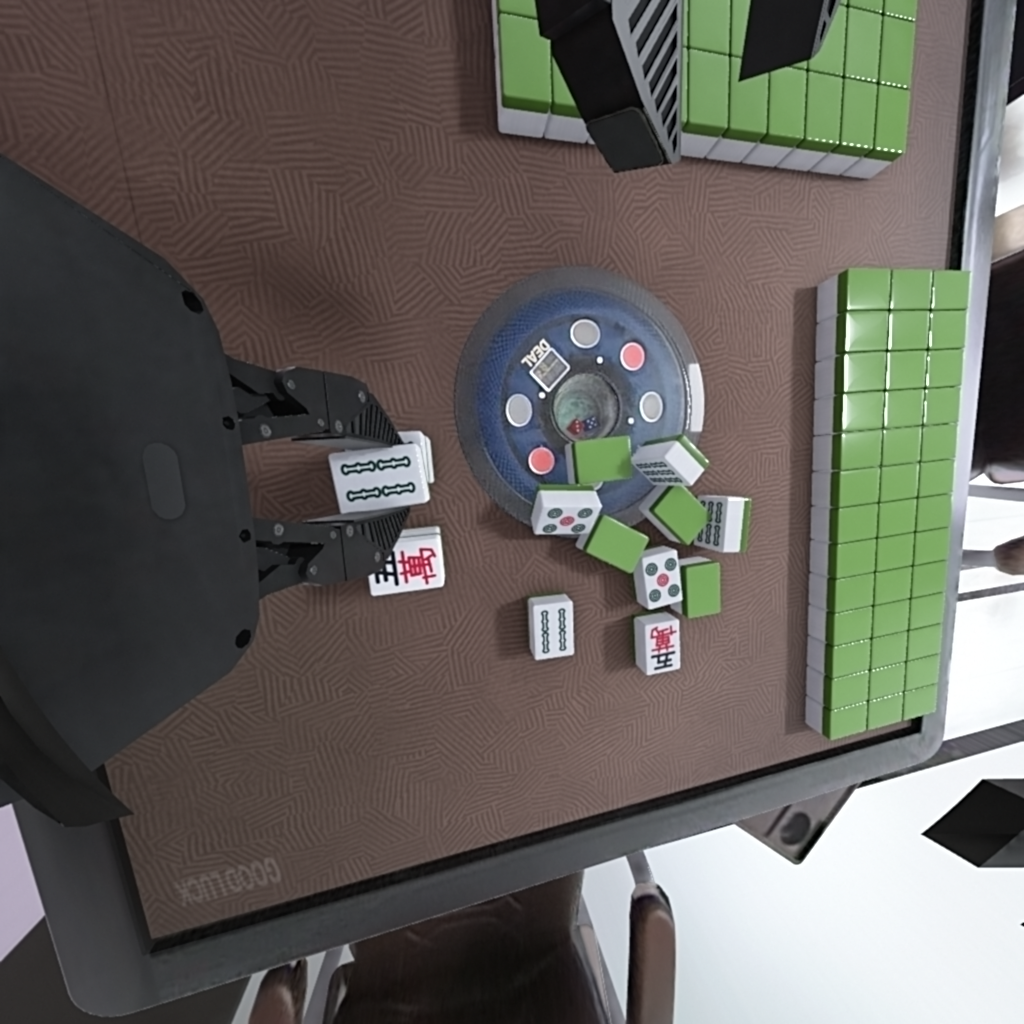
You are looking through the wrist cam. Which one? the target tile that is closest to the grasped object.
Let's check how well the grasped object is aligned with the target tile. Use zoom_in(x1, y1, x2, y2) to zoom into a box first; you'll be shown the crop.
zoom_in(300, 400, 460, 560)
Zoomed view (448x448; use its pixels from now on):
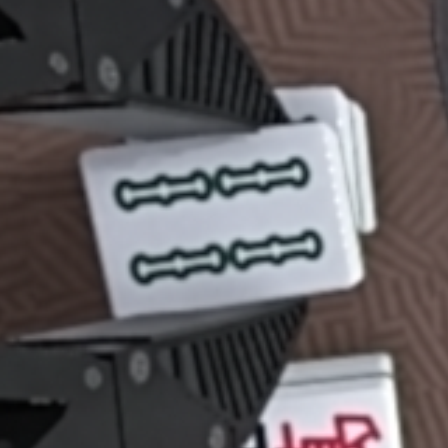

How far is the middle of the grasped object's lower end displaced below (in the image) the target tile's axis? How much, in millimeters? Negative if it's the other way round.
13.0

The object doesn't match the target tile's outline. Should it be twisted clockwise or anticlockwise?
clockwise

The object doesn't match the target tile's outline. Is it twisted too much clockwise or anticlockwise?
anticlockwise

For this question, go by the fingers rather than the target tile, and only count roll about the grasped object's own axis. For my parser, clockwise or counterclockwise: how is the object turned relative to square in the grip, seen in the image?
counterclockwise

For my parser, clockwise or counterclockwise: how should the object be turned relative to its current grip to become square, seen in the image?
clockwise

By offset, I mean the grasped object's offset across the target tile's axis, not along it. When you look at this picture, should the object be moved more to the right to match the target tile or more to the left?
left

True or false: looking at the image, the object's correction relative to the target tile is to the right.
False
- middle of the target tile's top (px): x=239, y=166
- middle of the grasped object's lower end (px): x=247, y=221
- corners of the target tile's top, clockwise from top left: x=118, y=92, x=340, y=85, x=354, y=235, x=137, y=248
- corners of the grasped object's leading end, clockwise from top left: x=119, y=159, x=340, y=131, x=366, y=279, x=152, y=312
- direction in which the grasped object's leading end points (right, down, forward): [-0.17, -0.10, 0.98]

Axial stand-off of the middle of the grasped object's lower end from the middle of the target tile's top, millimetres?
Can't tell exactly from nearly end-on: roughly 0 to 22 mm. A side view would settle it.
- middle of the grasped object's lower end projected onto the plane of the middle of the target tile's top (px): x=249, y=221
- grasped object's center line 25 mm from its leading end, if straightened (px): x=220, y=220
